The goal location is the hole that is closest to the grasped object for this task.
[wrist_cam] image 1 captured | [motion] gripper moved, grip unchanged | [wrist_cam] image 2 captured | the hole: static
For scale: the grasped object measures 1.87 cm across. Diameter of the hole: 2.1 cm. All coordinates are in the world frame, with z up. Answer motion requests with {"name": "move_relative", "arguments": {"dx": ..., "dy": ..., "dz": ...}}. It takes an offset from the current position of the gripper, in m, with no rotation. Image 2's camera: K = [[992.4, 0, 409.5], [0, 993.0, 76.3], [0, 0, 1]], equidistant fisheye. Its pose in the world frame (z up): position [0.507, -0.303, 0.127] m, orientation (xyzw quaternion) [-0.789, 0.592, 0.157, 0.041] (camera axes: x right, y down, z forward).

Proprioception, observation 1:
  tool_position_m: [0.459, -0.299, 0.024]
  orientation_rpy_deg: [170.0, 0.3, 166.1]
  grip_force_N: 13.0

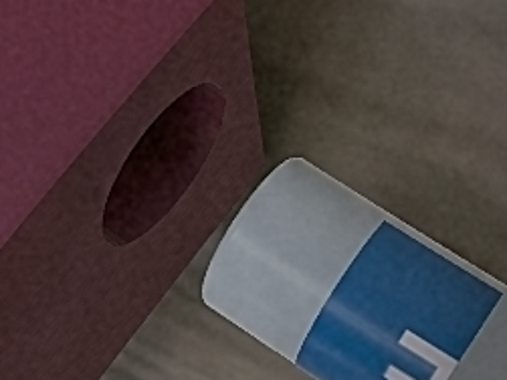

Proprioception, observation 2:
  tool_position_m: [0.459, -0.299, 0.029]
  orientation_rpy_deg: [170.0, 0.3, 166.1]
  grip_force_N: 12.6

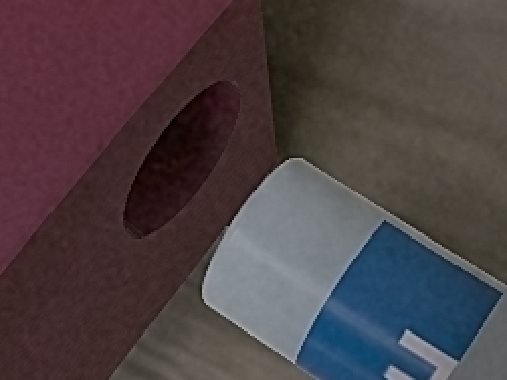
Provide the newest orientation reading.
[170.0, 0.3, 166.1]

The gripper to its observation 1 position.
{"name": "move_relative", "arguments": {"dx": 0.000, "dy": 0.000, "dz": -0.005}}

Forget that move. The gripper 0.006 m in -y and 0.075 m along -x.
{"name": "move_relative", "arguments": {"dx": -0.075, "dy": -0.006, "dz": 0.000}}
